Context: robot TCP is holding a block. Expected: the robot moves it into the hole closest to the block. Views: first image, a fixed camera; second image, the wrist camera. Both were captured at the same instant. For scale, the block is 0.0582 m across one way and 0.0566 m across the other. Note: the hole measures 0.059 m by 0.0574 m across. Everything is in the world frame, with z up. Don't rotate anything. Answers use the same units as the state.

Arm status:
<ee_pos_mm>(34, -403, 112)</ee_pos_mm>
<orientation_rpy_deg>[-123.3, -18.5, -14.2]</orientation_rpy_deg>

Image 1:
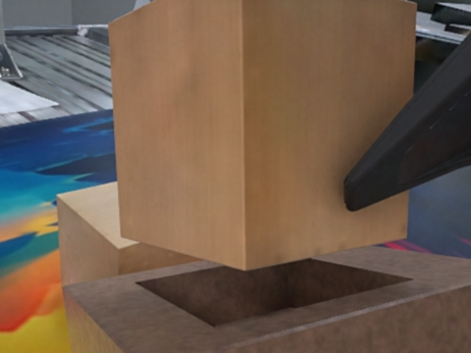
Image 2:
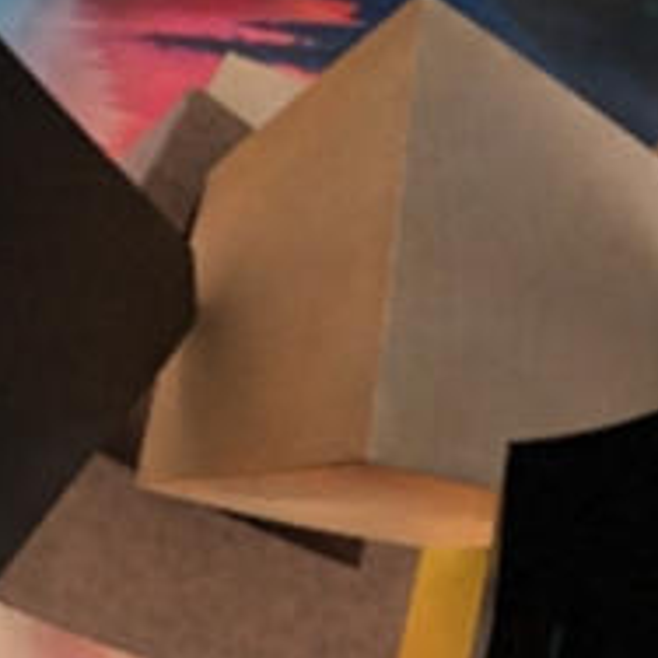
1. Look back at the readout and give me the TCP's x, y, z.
(34, -403, 112)

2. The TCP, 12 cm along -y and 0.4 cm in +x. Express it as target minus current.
(4, -120, 0)

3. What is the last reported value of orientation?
[-123.3, -18.5, -14.2]
